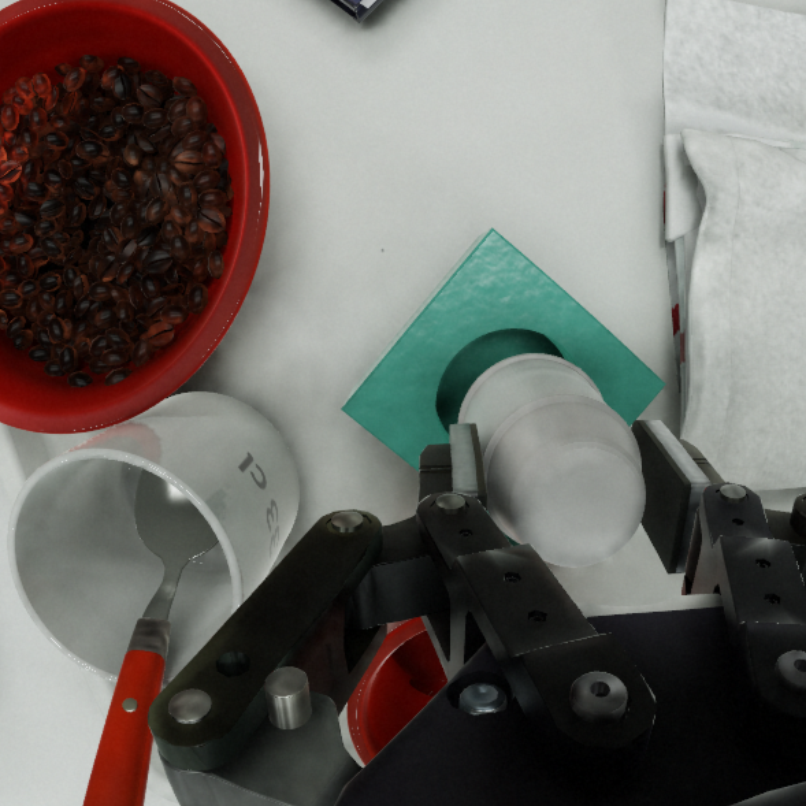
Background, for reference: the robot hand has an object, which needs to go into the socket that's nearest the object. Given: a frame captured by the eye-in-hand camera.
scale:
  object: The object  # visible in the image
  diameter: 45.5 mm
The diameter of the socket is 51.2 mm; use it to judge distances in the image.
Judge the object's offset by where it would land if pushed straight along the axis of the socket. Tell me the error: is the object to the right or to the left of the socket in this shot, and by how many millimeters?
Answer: To the right, 3.2 millimeters
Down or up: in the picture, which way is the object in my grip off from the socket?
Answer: down
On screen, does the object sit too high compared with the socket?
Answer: No
